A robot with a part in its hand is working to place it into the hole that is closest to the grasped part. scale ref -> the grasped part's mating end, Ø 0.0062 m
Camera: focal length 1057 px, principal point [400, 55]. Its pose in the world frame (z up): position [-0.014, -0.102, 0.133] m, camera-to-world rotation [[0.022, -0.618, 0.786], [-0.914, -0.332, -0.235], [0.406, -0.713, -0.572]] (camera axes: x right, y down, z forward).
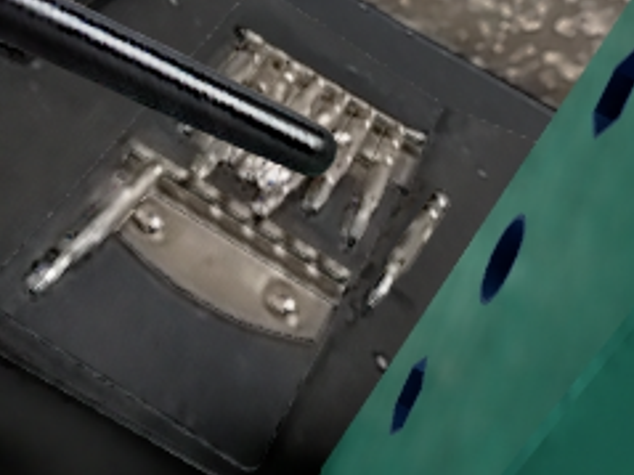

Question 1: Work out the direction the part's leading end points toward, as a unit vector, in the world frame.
[-0.19, -0.98, 0.02]

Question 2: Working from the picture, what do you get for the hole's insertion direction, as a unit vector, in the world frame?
[-0.18, -0.98, 0.00]

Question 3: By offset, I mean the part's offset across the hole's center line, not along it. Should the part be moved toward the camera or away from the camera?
away from the camera

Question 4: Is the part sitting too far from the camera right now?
No

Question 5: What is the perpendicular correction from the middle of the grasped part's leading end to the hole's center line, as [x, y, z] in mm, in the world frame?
[0.2, 0.0, -2.5]

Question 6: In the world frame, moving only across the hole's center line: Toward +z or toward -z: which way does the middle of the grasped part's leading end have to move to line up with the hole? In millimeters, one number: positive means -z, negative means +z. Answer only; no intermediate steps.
2.5

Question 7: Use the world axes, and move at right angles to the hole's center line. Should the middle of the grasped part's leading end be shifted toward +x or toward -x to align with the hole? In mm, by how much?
0.2 mm +x

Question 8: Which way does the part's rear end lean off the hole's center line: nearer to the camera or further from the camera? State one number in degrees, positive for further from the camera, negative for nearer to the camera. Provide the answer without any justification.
1

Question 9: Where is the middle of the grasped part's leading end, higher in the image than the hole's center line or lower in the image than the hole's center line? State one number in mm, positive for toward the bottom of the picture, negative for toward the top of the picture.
-1.7

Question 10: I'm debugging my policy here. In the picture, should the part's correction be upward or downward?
Downward
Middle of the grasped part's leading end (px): [335, 160]
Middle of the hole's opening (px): [502, 258]
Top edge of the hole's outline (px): [520, 218]
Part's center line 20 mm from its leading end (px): [154, 76]
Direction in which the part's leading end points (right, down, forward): [0.90, 0.43, 0.07]
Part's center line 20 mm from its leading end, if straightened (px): [155, 74]
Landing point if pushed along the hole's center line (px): [513, 245]
